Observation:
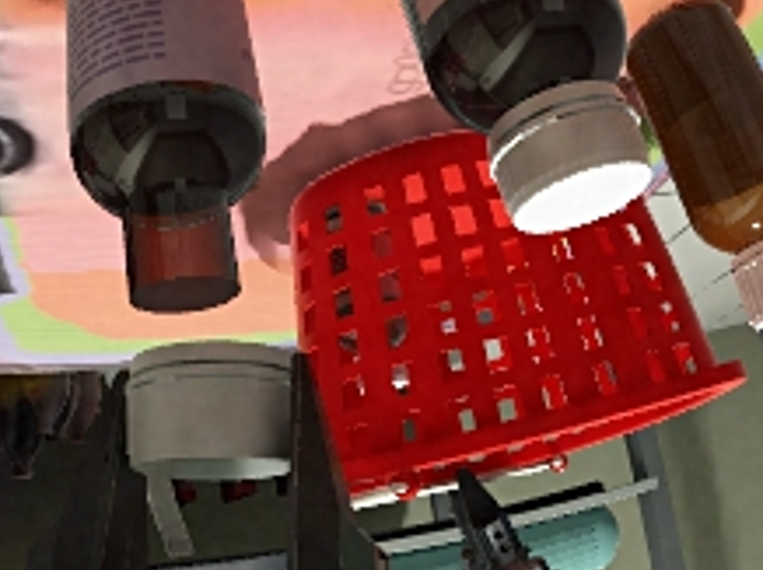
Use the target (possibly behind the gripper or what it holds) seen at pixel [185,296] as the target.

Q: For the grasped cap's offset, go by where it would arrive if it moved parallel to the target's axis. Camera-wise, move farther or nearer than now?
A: Farther
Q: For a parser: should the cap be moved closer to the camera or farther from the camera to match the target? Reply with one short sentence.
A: It should be moved farther from the camera.
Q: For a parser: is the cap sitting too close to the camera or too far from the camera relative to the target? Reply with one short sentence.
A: It is too close to the camera.
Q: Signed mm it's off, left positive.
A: -4.0 mm
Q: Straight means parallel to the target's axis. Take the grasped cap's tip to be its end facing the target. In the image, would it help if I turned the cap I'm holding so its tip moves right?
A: No
